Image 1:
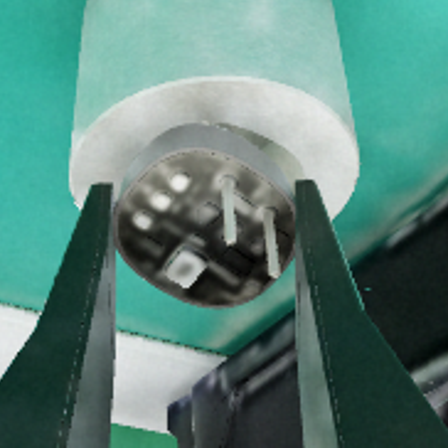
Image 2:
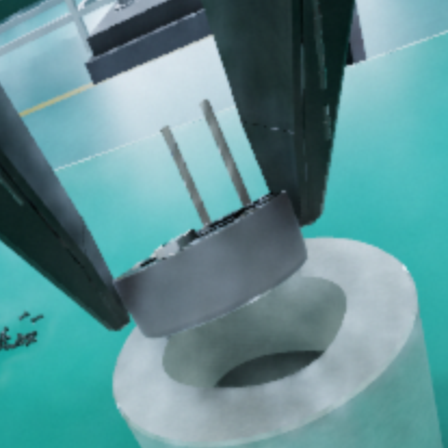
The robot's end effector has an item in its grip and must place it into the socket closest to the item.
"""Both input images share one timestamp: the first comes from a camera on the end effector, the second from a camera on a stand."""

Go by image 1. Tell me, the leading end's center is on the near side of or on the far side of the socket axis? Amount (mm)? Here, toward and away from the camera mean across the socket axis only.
2.6 mm to the near side
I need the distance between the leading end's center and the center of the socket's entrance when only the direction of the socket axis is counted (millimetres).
5.1
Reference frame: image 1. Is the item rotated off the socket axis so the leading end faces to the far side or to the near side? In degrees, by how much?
23° to the far side
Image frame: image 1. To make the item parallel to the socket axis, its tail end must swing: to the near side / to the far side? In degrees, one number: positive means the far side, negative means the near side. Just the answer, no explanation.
23
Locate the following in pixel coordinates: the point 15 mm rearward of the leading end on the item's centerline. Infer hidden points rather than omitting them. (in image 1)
[207, 247]
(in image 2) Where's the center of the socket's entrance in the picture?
[249, 329]
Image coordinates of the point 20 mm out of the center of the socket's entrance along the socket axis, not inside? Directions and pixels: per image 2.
[205, 214]
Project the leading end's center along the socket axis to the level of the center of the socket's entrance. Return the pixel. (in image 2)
[235, 326]
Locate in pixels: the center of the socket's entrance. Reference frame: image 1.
[216, 180]
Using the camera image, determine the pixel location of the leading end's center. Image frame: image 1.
[206, 195]
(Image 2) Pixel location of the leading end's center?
[224, 300]
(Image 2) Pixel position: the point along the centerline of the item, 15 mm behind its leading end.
[181, 206]
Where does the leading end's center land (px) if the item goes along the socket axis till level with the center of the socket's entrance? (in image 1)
[206, 170]
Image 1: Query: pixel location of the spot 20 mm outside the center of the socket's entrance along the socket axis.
[220, 287]
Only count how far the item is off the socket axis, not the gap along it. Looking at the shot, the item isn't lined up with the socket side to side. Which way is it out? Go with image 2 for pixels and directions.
Left
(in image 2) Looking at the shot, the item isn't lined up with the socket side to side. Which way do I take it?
Right
